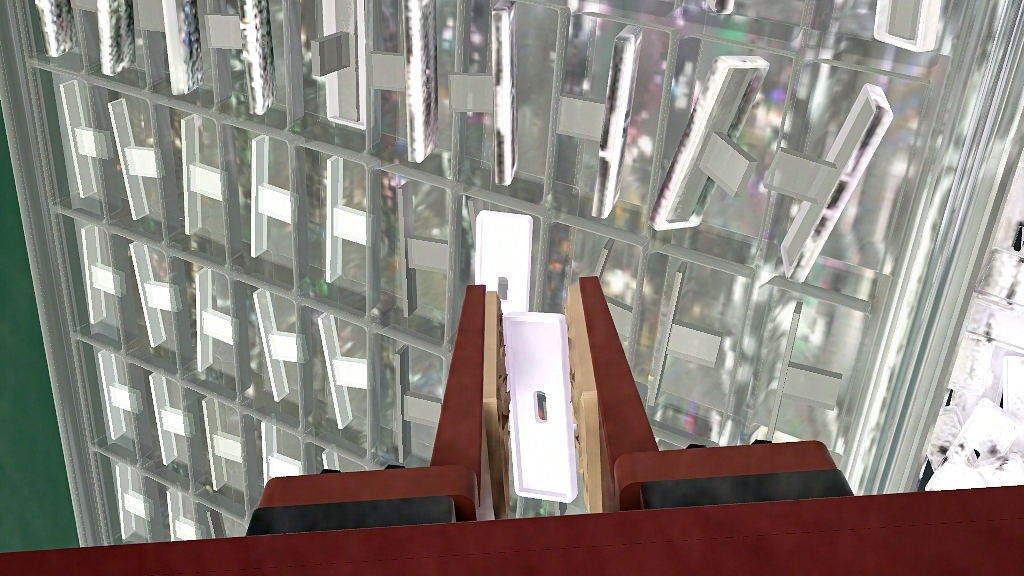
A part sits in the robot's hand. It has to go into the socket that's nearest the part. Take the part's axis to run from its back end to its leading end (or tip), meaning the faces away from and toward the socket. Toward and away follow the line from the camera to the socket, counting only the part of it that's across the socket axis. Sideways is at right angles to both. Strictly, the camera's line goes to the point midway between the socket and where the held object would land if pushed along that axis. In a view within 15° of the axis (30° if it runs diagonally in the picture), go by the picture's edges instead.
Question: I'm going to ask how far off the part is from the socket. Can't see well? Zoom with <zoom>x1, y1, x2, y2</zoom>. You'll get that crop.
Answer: <zoom>330, 76, 830, 576</zoom>
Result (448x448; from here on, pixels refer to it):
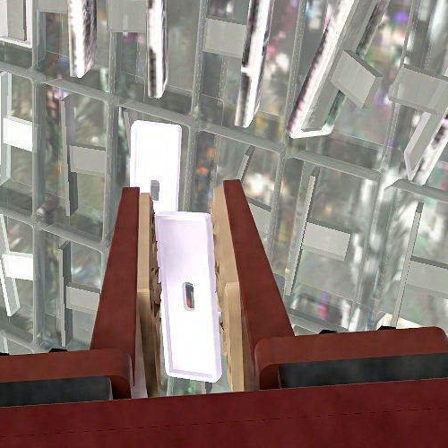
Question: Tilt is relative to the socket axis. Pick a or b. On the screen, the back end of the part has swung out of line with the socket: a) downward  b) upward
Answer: b
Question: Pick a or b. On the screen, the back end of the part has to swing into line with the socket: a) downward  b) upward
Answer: a
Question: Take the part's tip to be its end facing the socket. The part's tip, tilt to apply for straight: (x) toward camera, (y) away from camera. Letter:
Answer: x
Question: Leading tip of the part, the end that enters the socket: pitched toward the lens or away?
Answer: Away
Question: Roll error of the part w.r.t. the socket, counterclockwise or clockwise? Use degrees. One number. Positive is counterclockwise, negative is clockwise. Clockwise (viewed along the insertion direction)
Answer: 14.1
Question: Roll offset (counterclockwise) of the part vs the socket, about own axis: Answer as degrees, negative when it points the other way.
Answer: 14.1
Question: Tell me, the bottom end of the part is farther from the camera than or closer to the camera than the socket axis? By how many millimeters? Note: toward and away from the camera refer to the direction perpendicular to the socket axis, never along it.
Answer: 4.1 mm closer
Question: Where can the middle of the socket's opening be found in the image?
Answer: [227, 218]
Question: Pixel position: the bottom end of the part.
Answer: [191, 294]
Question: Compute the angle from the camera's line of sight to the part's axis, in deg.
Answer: 32.5
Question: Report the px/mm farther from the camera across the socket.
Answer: 3.3
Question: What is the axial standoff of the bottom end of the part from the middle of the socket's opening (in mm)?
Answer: 32.5
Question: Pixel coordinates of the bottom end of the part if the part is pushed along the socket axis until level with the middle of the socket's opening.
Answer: [256, 228]
